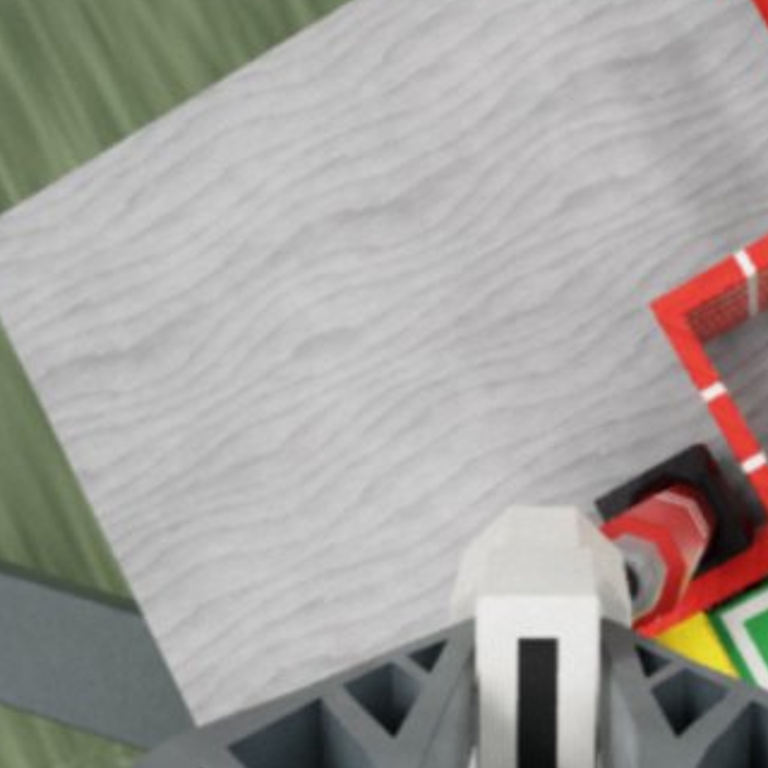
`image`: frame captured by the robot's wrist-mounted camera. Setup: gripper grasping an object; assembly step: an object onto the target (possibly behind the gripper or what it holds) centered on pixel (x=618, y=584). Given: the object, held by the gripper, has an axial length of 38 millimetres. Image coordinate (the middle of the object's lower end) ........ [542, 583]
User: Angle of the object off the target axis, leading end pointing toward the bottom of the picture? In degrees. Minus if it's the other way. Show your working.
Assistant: Leading end at [542, 583]
30 mm back along its center line: [538, 691]
If it were straight, that would be at [481, 624]
The difference has a component of 66.9 px toward the bottom of the picture
At about 12.88 px/mm, that's 66.9 / 12.88 = 5.2 mm
Its back end leans asin(5.2 / 30) = 10° that way, so its leading end points toward the top of the picture
Answer: -10
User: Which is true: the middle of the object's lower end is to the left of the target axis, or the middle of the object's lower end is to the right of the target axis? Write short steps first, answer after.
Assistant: Leading end at [542, 583], target at [618, 584]
Gap along the axis ≈ 1.8 mm
Pushed straight on, it lands at [545, 581]
Its miss has a component of 73.0 px to the left
Scale that way ≈ 9.67 px/mm
Offset = 73.0 / 9.67 = 7.5 mm
Answer: left
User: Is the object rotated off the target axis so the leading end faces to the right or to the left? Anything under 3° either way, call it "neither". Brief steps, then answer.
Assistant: Leading end at [542, 583]
30 mm back along its center line: [538, 691]
If it were straight, that would be at [481, 624]
The difference has a component of 55.4 px to the right
At about 12.41 px/mm, that's 55.4 / 12.41 = 4.5 mm
Its back end leans asin(4.5 / 30) = 9° that way, so its leading end points to the left
Answer: left
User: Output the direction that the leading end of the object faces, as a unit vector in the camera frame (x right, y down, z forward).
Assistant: [0.00, -0.08, 1.00]
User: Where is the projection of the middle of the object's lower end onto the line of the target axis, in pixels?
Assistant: [616, 586]
